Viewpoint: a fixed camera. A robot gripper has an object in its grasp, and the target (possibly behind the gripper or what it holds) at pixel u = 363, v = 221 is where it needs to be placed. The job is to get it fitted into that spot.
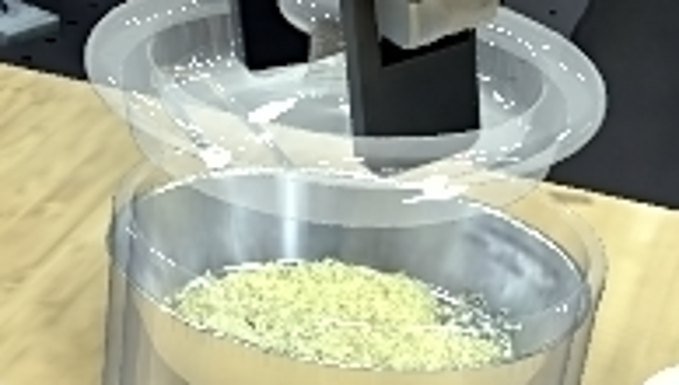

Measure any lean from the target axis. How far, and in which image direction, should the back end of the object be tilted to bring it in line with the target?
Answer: 2° to the right

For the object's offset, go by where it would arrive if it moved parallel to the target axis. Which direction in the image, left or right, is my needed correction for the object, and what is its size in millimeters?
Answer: Right, 5.8 mm

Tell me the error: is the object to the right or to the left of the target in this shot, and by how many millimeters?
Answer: To the left, 5.8 millimeters

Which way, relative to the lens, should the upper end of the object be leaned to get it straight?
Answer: Away from the lens

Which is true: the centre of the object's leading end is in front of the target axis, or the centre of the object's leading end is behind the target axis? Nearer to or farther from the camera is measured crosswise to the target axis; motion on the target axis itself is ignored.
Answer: behind

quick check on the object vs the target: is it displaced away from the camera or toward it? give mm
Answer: away from the camera, 14.1 mm

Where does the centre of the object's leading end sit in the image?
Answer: [341, 140]

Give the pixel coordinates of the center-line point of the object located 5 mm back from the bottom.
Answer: [344, 114]

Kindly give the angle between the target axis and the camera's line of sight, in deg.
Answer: 68°

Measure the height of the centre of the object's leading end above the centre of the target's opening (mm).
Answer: 9.0 mm

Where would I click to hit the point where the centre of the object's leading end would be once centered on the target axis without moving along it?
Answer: [370, 173]

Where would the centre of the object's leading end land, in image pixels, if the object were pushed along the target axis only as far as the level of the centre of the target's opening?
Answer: [335, 187]

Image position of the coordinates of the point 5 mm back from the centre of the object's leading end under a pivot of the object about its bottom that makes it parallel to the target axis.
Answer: [345, 114]
